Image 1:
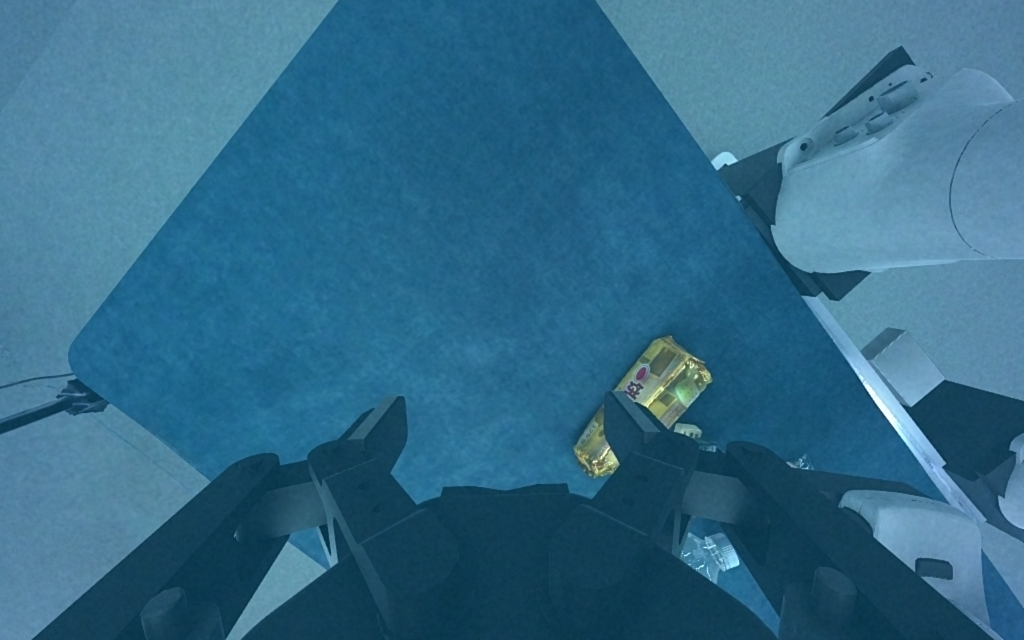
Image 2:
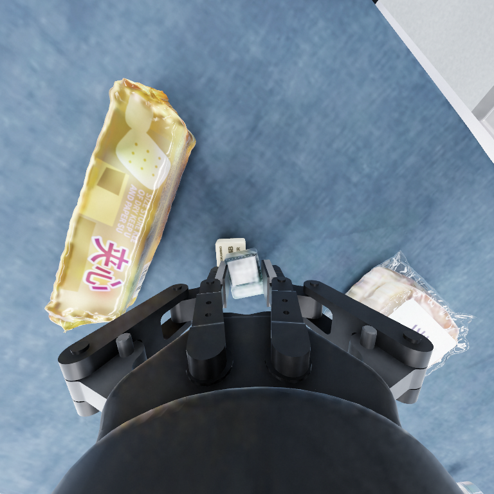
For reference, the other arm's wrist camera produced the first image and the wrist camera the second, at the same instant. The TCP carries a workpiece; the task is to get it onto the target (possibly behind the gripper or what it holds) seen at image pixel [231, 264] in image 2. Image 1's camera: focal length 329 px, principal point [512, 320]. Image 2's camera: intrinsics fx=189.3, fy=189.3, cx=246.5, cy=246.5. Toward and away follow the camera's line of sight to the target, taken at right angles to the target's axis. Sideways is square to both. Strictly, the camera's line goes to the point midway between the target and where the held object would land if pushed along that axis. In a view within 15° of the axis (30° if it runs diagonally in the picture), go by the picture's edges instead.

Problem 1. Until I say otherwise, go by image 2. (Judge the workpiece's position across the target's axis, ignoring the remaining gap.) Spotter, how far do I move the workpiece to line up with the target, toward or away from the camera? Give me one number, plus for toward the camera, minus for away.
+3 mm
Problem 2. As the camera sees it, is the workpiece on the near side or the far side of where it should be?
the far side
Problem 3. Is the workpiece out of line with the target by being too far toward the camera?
No
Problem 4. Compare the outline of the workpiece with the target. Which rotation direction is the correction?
Clockwise
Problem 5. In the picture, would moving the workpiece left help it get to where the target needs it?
Yes
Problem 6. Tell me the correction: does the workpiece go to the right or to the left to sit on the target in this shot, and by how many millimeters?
To the left, 12 millimeters
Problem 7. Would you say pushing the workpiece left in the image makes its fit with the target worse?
No
